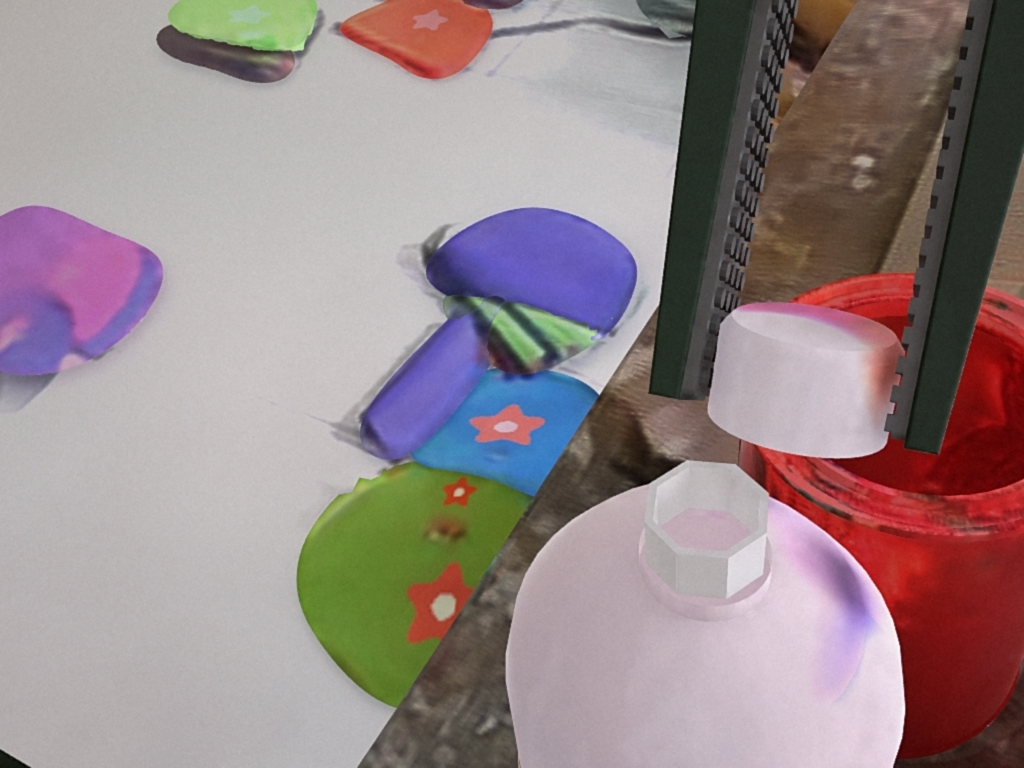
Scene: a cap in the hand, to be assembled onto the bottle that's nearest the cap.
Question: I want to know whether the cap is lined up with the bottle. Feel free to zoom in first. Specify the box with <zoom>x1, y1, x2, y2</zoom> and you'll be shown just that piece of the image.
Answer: <zoom>484, 130, 1024, 670</zoom>
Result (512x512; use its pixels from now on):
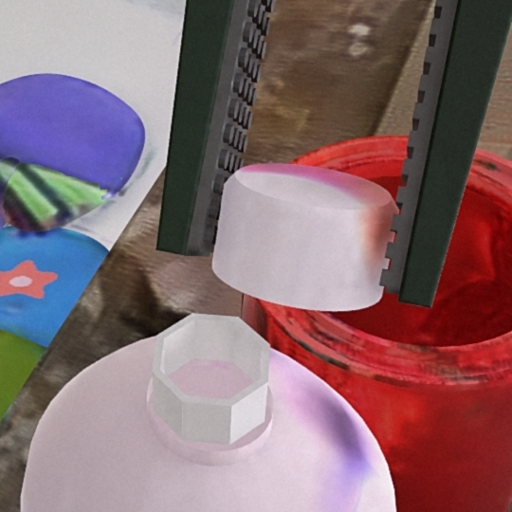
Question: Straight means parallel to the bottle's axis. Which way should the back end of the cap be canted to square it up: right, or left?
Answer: It should be canted left.
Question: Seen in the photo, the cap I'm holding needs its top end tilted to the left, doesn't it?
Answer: Yes
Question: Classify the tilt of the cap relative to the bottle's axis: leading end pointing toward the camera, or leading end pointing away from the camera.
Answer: Toward
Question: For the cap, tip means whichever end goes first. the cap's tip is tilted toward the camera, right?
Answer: yes
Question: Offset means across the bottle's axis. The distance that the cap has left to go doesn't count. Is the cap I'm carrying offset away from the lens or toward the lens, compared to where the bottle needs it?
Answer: It's offset toward the lens.
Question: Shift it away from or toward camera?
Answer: Away
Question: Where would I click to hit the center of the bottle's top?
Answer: [211, 357]
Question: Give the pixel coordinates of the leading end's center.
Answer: [295, 277]
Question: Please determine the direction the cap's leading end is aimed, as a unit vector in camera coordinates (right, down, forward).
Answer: [-0.07, 0.94, 0.34]
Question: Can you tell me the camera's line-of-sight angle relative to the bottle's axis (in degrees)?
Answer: 38 degrees
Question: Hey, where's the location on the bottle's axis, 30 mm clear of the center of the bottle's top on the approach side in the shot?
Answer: [214, 245]
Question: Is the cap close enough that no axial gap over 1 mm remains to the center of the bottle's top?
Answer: No
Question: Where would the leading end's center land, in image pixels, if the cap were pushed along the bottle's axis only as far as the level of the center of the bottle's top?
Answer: [284, 376]
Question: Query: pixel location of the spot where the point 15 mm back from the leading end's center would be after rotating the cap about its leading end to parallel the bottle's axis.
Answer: [302, 211]
